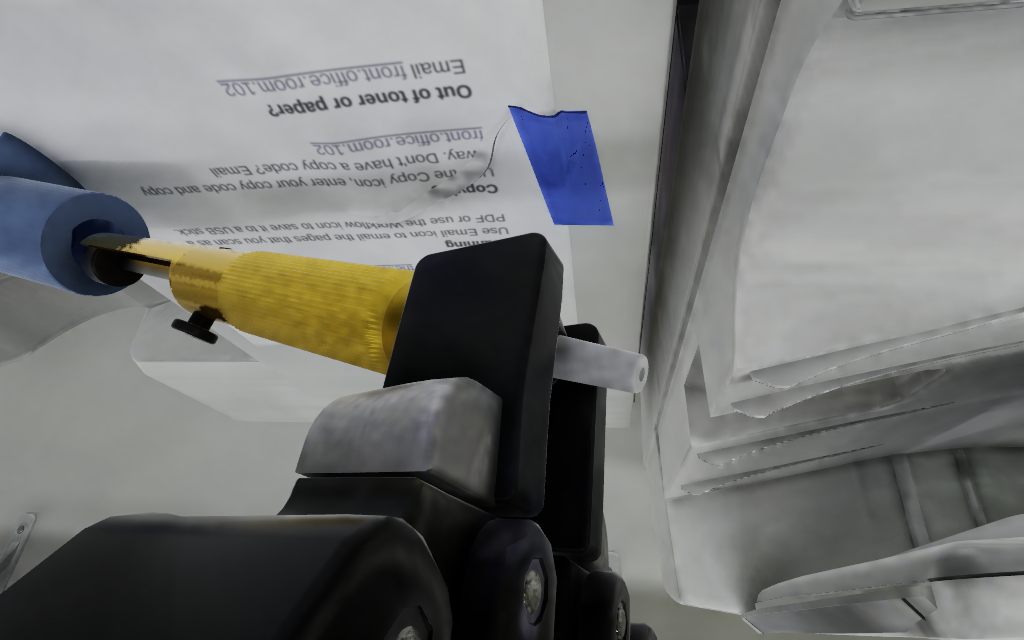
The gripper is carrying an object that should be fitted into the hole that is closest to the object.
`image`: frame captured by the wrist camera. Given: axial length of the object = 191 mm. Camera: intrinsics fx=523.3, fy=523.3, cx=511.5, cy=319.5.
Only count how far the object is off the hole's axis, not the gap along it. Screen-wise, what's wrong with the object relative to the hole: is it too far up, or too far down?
It's too far down on the screen.
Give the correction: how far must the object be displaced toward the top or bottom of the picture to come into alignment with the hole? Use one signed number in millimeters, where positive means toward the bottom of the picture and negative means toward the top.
-3.4 mm
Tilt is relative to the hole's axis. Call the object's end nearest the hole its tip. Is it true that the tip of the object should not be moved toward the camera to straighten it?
No
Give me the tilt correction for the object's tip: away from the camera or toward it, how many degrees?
Toward the camera, 16°
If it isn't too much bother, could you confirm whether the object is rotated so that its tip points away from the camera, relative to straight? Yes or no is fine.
Yes
